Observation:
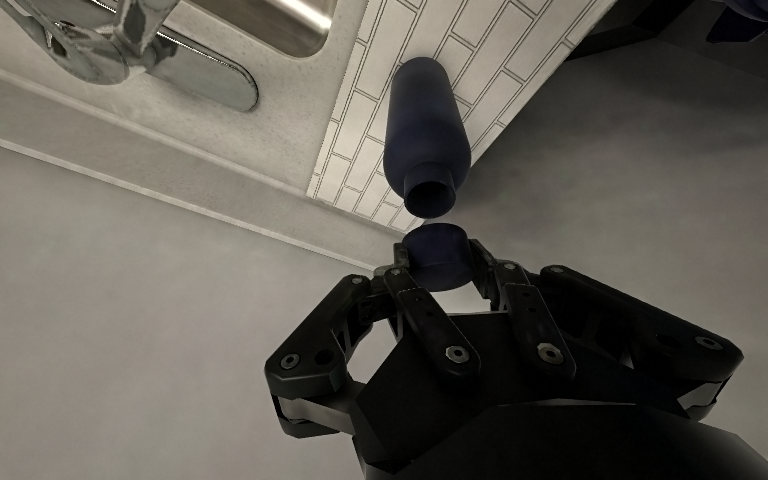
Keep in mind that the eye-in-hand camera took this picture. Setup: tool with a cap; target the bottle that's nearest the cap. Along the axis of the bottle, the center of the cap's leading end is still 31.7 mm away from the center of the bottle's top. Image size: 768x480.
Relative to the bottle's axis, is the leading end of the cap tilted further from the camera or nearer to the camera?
nearer
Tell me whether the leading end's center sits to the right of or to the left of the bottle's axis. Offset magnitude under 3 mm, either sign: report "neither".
neither
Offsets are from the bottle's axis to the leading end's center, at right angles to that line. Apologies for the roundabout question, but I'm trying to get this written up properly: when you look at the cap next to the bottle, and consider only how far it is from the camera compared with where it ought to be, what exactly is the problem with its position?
It's too far from the camera
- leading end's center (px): (433, 241)
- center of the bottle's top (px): (429, 200)
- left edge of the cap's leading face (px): (401, 245)
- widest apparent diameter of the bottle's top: 52 px
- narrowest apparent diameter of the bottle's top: 40 px
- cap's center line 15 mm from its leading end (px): (436, 261)
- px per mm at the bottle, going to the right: 1.4
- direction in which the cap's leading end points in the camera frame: [-0.04, -0.84, 0.54]
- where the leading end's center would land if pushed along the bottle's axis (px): (430, 208)
